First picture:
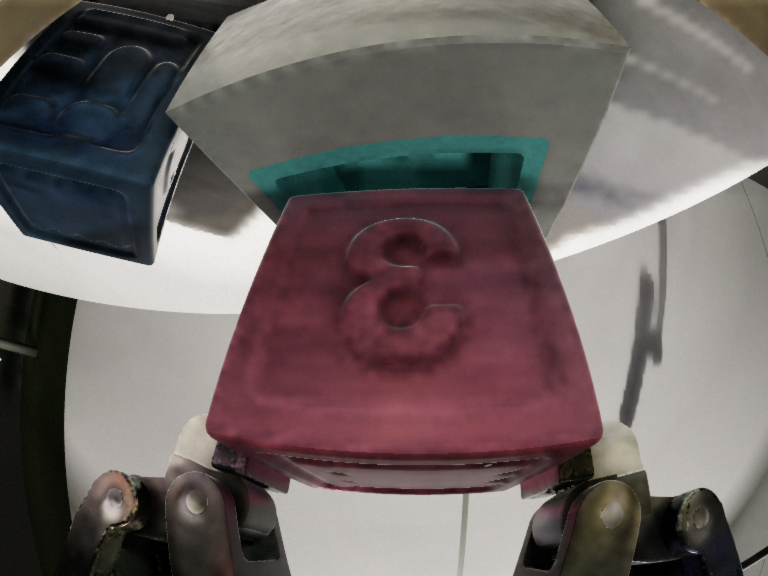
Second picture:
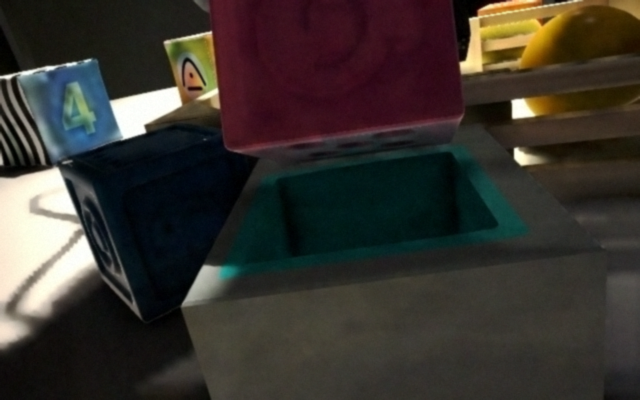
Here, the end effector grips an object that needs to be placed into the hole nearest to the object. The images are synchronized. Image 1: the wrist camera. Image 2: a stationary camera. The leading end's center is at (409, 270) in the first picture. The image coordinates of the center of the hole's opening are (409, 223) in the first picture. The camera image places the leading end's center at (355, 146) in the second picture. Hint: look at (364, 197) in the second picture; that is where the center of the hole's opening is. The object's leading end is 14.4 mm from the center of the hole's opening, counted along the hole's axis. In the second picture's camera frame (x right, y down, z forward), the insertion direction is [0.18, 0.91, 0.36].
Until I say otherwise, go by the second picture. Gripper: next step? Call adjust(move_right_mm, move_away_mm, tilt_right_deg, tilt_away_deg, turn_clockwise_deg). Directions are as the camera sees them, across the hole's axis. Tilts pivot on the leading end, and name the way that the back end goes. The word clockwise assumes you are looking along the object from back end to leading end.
adjust(0.2, -0.2, -3, -23, -6)
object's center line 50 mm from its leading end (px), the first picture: (405, 465)
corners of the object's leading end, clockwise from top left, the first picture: (288, 193), (524, 185), (490, 324), (333, 325)
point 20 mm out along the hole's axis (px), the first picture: (410, 290)
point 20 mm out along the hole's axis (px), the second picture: (352, 126)
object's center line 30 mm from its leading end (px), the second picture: (342, 34)
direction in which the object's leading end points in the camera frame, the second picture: [0.11, 0.99, -0.02]
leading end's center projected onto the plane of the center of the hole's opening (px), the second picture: (363, 197)
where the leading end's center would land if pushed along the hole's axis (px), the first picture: (408, 223)
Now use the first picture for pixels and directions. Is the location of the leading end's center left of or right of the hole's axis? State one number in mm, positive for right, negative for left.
-0.2
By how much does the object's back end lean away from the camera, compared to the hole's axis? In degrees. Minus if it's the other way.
-23
